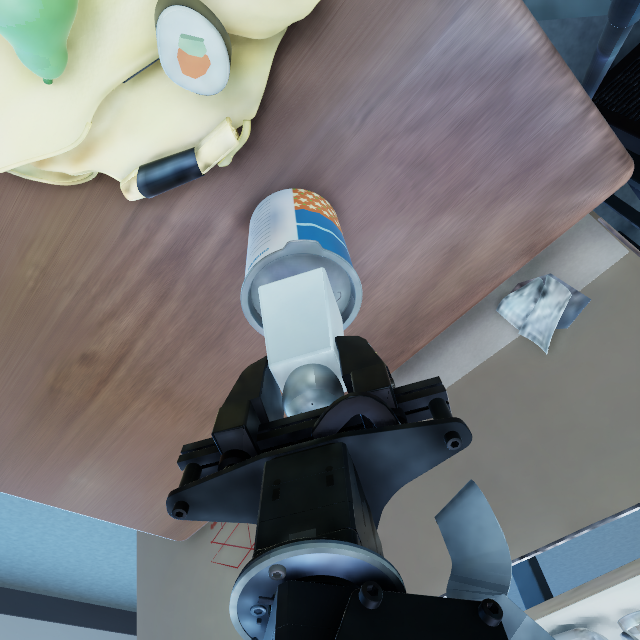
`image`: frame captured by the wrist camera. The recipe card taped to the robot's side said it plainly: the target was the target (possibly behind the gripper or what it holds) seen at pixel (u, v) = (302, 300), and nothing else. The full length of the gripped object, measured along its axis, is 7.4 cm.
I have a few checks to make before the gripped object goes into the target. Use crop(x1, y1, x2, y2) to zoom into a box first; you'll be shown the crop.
crop(180, 180, 480, 480)
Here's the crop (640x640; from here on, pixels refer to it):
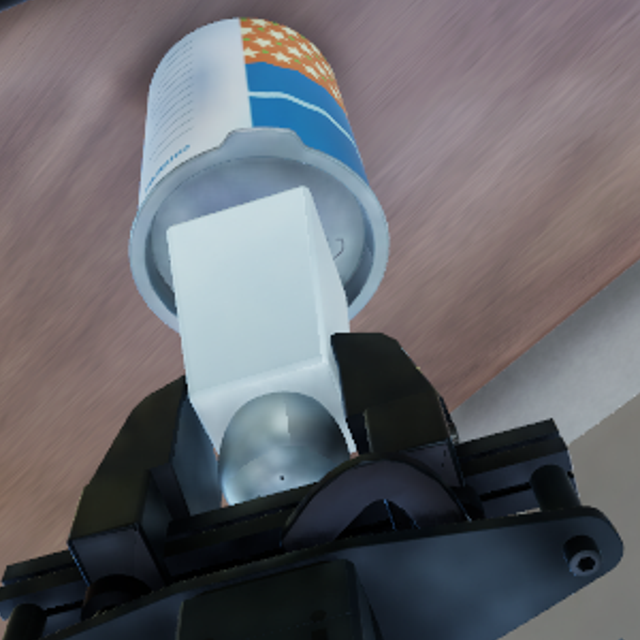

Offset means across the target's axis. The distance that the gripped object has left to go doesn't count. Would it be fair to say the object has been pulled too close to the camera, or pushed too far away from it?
pulled

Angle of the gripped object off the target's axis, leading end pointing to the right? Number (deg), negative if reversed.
-1

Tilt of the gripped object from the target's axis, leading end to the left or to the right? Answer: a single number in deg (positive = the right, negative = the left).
-1

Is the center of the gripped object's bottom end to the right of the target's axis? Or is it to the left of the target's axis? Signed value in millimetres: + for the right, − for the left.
-0.5

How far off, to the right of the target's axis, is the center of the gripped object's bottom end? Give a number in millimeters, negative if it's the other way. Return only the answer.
-0.5

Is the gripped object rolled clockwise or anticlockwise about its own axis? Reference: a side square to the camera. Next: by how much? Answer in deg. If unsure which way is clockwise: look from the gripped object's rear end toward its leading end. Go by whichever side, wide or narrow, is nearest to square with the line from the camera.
anticlockwise, 12°

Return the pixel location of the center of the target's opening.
[260, 257]

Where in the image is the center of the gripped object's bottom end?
[259, 263]

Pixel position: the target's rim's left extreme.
[146, 267]

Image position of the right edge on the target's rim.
[374, 247]

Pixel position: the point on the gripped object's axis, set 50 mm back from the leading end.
[277, 409]

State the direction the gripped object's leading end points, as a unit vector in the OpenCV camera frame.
[-0.10, -0.62, 0.78]

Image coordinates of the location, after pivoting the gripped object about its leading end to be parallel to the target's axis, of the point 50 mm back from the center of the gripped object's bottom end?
[272, 409]

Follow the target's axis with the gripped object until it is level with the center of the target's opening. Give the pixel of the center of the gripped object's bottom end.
[257, 238]
